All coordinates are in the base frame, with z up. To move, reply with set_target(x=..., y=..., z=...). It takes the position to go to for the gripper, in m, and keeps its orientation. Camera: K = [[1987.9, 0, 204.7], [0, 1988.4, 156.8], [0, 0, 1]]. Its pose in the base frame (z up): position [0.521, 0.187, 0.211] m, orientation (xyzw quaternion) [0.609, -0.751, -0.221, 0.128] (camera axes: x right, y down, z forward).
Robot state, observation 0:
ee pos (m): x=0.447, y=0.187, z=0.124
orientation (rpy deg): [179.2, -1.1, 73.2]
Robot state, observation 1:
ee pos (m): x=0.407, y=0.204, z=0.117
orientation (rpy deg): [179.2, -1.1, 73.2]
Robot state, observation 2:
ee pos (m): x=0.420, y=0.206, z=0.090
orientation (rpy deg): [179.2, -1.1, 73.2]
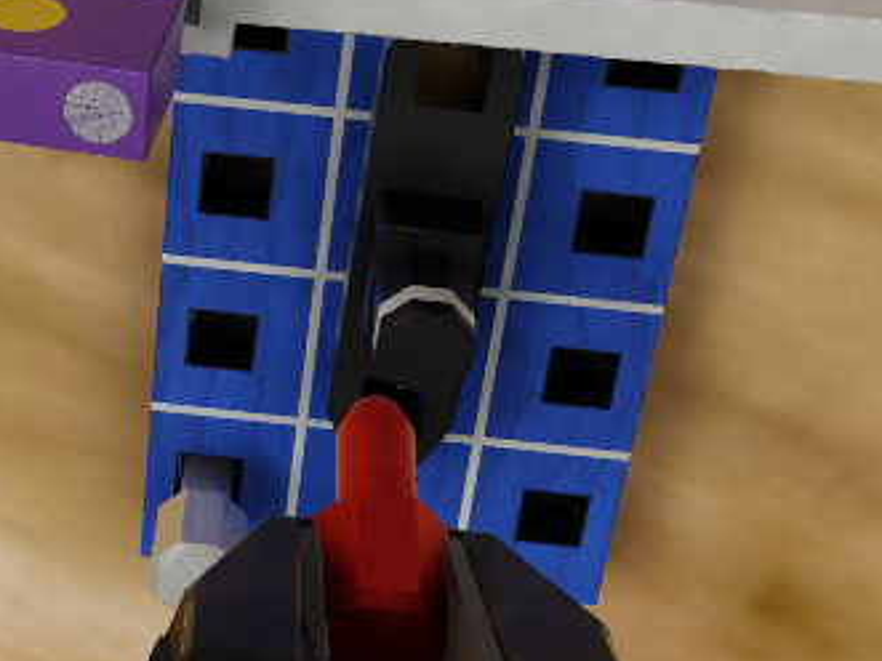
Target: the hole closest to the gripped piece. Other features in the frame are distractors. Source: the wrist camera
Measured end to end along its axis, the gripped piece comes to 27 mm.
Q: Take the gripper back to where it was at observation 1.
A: set_target(x=0.407, y=0.204, z=0.117)
